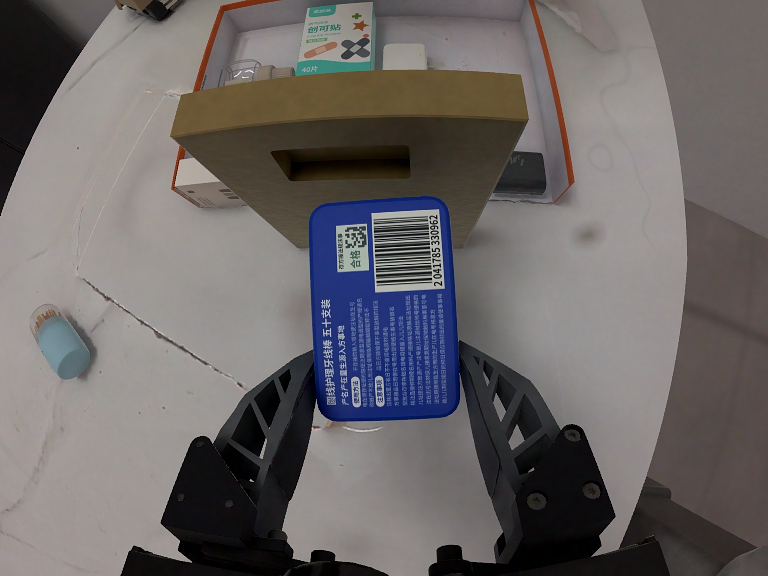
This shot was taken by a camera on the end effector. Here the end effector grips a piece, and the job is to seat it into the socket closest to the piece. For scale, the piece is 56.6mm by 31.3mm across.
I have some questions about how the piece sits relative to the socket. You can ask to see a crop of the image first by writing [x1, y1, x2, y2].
[90, 50, 540, 500]
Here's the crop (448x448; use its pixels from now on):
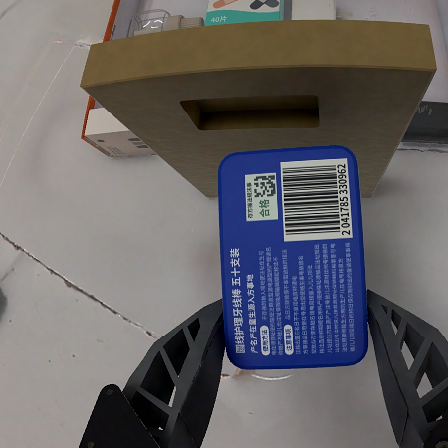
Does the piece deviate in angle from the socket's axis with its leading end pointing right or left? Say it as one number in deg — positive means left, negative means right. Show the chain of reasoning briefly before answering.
Leading end at (288, 156)
50 mm back along its center line: (294, 273)
If it were straight, that would be at (285, 273)
The difference has a component of 9.3 px right
At about 2.43 px/mm, that's 9.3 / 2.43 = 3.8 mm
Its rear end leans asin(3.8 / 50) = 4° that way, so its leading end points left
Answer: 4
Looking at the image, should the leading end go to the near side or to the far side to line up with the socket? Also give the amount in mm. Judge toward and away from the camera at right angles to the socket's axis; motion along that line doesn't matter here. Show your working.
Leading end at (288, 156), socket at (252, 113)
Gap along the axis ≈ 17.4 mm
Pushed straight in, it lands at (289, 120)
Its miss has a component of 4.9 px to the far side
Scale that way ≈ 0.98 px/mm
Offset = 4.9 / 0.98 = 5.0 mm
Answer: Near side, 5.0 mm
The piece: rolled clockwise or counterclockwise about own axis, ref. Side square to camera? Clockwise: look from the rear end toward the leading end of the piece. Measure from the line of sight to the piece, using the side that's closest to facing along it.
Counterclockwise
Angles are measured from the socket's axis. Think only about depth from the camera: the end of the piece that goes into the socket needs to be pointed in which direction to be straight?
Away from the camera
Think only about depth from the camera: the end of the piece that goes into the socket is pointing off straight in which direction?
Toward the camera
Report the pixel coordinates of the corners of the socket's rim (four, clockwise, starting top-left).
(177, 100), (318, 94), (319, 128), (199, 131)
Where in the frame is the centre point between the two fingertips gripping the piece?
(296, 304)
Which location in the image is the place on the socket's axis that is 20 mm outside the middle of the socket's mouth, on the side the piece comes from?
(249, 156)
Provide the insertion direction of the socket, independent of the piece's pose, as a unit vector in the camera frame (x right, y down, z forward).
[0.02, -0.99, 0.14]
